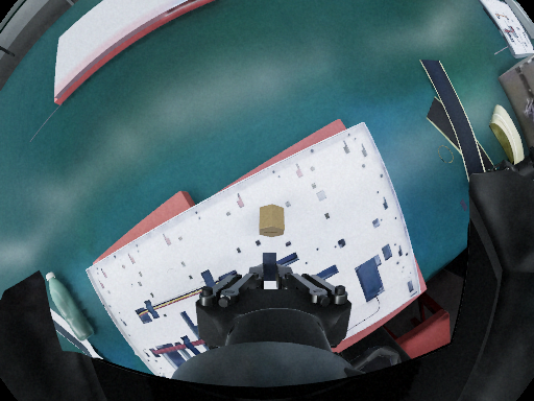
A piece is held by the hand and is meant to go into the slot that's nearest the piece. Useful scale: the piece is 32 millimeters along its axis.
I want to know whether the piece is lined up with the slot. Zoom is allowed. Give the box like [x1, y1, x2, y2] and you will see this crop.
[230, 210, 340, 320]
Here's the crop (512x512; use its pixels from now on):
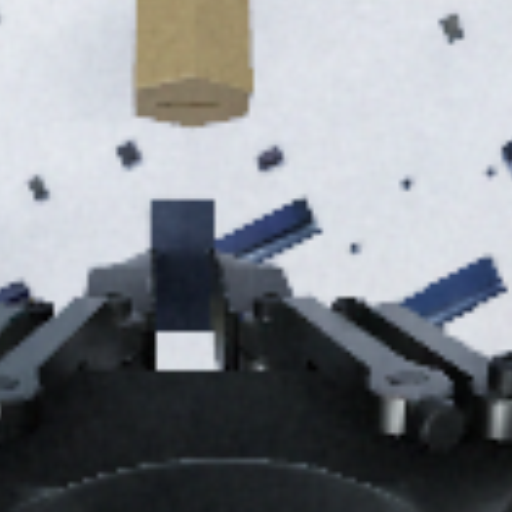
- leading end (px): (182, 198)
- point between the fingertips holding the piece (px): (181, 260)
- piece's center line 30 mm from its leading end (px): (181, 325)
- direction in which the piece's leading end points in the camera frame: [0.01, -0.89, 0.45]
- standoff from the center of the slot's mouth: 25.1 mm
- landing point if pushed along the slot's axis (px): (182, 100)

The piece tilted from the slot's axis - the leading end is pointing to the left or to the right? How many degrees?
left, 0.1 deg

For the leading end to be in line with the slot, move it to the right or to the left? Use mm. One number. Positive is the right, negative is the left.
2.2

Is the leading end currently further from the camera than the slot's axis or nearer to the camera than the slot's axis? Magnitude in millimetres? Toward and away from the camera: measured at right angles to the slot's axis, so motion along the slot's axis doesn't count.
Hard to tell from this view: somewhere between 5.0 mm nearer and 9.0 mm further. A closer look or another angle would help.
